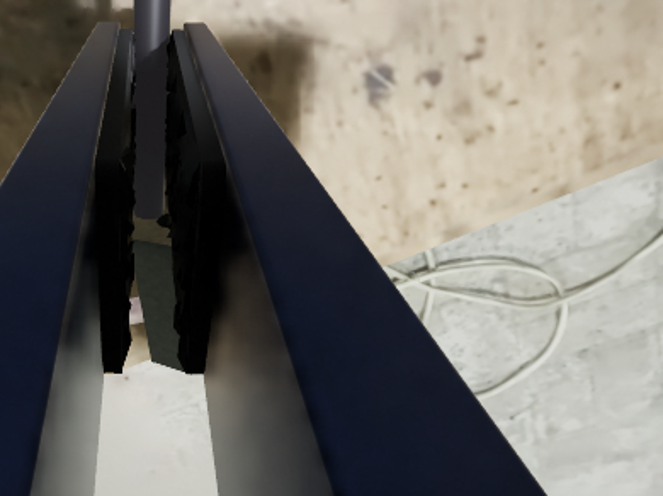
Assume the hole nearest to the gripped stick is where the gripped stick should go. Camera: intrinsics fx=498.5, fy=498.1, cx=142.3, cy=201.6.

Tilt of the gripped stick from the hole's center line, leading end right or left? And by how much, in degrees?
Left, 9°

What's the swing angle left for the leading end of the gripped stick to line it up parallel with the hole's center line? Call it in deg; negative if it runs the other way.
-9

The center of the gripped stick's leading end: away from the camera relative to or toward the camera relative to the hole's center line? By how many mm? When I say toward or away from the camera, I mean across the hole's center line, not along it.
Toward, 7.2 mm

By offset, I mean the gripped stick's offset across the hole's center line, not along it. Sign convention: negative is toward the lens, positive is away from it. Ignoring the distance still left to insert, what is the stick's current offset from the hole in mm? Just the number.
-7.2

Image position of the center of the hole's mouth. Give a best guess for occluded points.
[171, 219]

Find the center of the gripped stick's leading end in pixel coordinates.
[148, 212]

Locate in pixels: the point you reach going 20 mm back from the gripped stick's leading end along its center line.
[150, 113]

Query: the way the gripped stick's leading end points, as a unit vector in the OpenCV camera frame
[-0.01, 0.88, 0.47]

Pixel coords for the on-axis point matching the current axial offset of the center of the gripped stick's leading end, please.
[167, 192]

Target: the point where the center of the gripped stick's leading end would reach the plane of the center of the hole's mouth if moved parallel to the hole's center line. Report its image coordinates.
[153, 240]
